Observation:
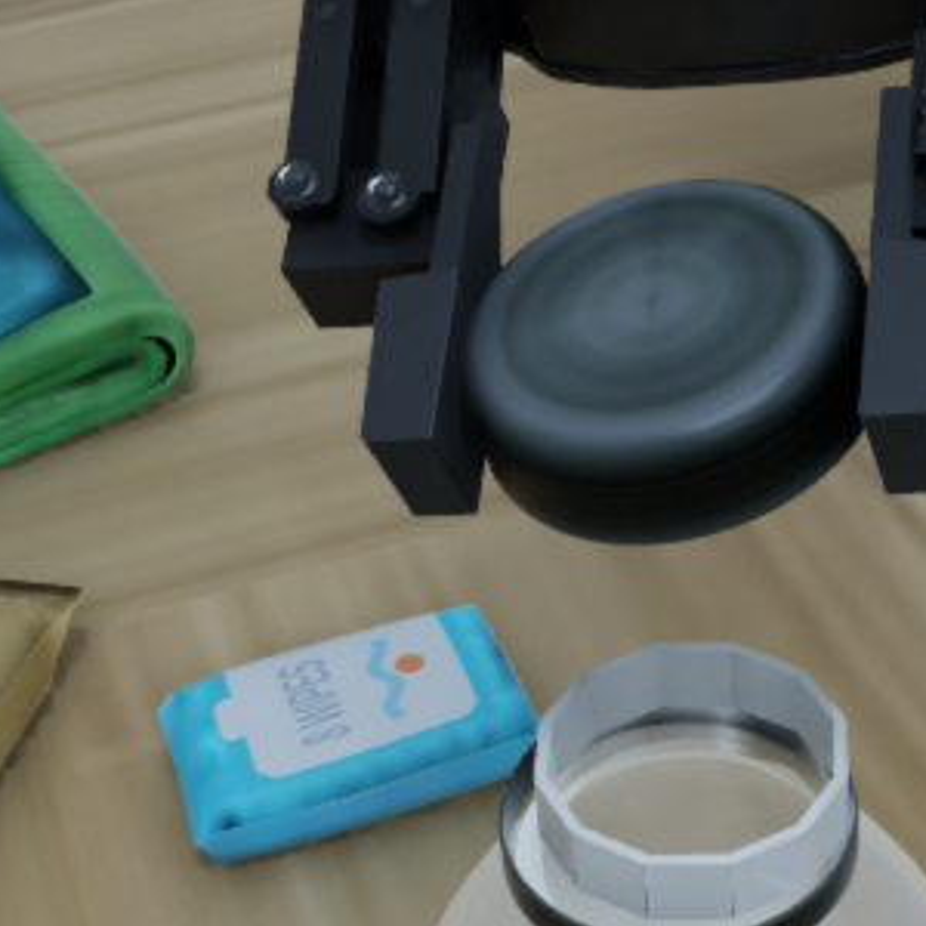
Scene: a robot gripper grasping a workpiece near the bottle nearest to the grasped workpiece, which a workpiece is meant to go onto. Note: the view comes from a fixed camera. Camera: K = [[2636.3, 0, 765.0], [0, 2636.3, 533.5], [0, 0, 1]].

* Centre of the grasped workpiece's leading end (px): (684, 395)
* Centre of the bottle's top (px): (690, 748)
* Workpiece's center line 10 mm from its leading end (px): (659, 323)
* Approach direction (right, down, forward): [0.01, 0.76, 0.65]
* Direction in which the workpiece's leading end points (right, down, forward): [0.23, 0.67, 0.71]
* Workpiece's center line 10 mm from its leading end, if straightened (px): (681, 314)
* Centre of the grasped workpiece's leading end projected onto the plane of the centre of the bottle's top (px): (697, 731)
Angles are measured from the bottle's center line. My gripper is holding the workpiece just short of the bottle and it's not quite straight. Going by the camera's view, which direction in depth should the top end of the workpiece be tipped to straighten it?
Away from the camera
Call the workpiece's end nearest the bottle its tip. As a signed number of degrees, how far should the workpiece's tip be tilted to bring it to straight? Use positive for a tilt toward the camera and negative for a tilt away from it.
+5°
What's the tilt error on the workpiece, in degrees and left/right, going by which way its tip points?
13° right
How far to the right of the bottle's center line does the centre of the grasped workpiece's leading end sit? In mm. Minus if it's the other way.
0.9
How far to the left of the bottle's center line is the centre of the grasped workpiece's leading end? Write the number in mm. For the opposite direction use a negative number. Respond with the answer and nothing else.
-0.9
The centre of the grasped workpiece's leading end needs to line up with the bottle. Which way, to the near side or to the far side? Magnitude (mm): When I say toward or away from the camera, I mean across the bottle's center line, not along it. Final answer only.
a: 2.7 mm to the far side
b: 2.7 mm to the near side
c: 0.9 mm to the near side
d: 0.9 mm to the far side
b
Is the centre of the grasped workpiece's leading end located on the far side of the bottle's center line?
Yes
